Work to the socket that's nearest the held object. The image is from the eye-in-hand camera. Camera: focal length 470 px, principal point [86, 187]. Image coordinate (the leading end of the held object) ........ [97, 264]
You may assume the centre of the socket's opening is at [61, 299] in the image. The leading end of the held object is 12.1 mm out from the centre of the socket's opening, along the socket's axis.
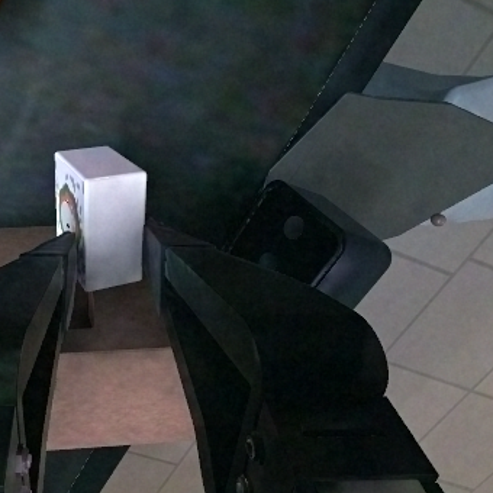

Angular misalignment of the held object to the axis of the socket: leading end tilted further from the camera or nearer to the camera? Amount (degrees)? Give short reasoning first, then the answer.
Leading end at [97, 264]
30 mm back along its center line: [97, 180]
If it were straight, that would be at [97, 182]
The difference has a component of 2.1 px further from the camera
At about 1.32 px/mm, that's 2.1 / 1.32 = 1.6 mm
Its tail end leans asin(1.6 / 30) = 3° that way, so its leading end points nearer to the camera
=> 3 deg nearer

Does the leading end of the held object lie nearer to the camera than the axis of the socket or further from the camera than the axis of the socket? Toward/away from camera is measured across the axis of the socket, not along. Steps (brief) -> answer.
Leading end at [97, 264], socket at [61, 299]
Gap along the axis ≈ 12.1 mm
Pushed straight in, it lands at [97, 294]
Its miss has a component of 4.2 px further from the camera
Scale that way ≈ 1.83 px/mm
Offset = 4.2 / 1.83 = 2.3 mm
=> Further

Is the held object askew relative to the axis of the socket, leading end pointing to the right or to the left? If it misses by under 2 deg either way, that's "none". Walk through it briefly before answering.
Leading end at [97, 264]
30 mm back along its center line: [97, 180]
If it were straight, that would be at [97, 182]
The difference has a component of 1.1 px to the right
At about 3.23 px/mm, that's 1.1 / 3.23 = 0.3 mm
Its tail end leans asin(0.3 / 30) = 1° that way, so its leading end points to the left
=> none

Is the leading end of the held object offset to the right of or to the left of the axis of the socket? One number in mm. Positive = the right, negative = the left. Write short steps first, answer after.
Leading end at [97, 264], socket at [61, 299]
Gap along the axis ≈ 12.1 mm
Pushed straight in, it lands at [97, 294]
Its miss has a component of 36.2 px to the right
Scale that way ≈ 2.92 px/mm
Offset = 36.2 / 2.92 = 12.4 mm
=> 12.4

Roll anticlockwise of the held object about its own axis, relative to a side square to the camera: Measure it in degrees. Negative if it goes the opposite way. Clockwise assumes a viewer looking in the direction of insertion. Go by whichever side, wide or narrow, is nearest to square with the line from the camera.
22

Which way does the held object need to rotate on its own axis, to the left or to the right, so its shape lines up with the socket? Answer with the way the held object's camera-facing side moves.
Left

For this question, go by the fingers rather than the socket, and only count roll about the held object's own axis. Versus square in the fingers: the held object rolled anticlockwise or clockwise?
Anticlockwise
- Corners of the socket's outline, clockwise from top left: [31, 275], [90, 272], [97, 327], [27, 331]
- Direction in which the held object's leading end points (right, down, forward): [0.00, 0.93, 0.37]
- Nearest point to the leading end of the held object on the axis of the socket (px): [60, 269]
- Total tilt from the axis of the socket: 3 deg
